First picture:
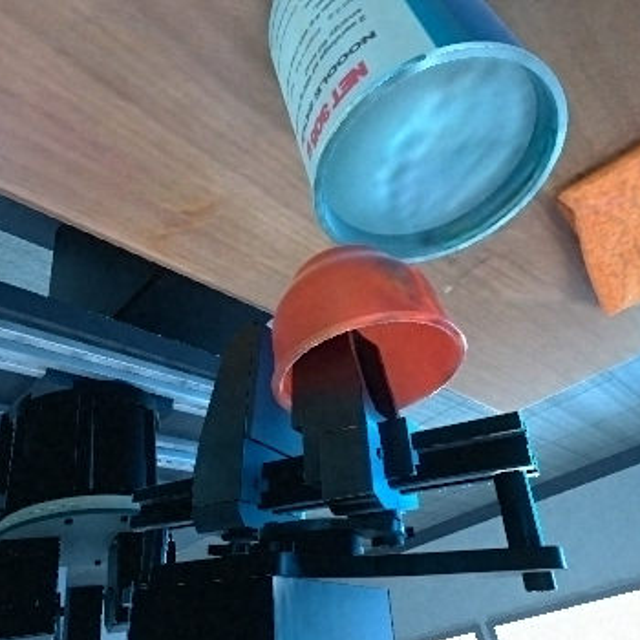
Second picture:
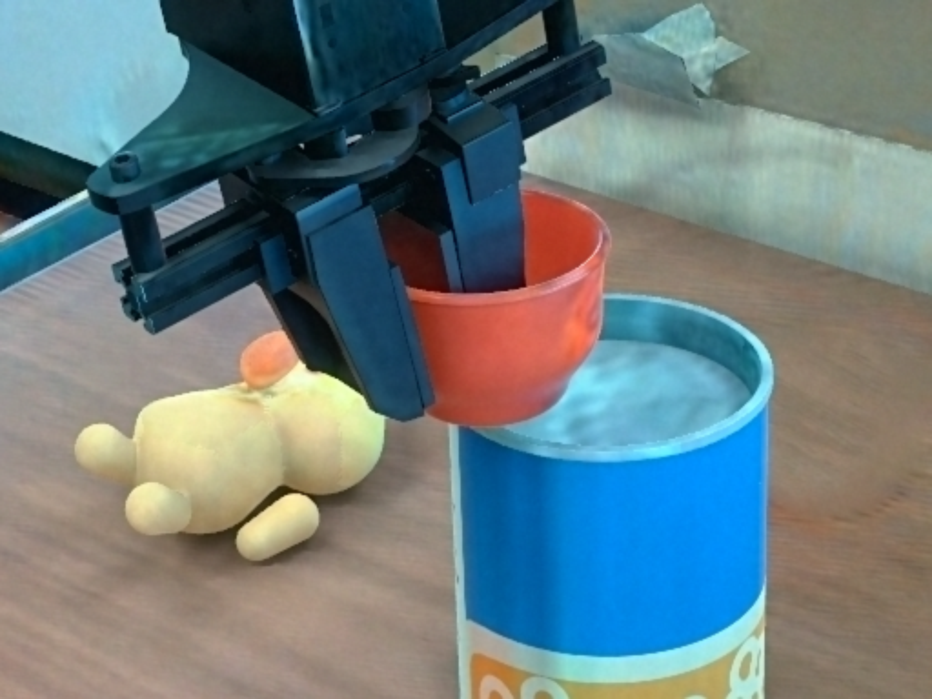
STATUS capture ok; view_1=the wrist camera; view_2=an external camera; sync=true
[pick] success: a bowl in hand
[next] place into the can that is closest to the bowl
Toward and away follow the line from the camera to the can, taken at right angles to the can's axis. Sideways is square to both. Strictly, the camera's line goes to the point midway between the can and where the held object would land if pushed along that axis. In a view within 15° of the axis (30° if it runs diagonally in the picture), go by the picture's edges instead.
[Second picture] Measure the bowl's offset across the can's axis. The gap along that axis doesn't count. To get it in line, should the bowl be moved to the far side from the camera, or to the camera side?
To the far side from the camera, 26.2 mm.
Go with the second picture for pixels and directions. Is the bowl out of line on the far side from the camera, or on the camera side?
On the camera side, 26.2 mm.
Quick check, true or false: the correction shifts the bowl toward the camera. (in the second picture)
False
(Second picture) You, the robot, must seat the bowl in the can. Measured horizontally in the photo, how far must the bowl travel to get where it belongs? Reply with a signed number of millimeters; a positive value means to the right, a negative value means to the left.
+22.5 mm
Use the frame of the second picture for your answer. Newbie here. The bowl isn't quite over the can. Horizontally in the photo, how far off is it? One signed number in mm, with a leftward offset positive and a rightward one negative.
+22.5 mm
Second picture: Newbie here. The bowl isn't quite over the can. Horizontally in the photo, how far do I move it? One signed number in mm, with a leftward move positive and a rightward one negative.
-22.5 mm
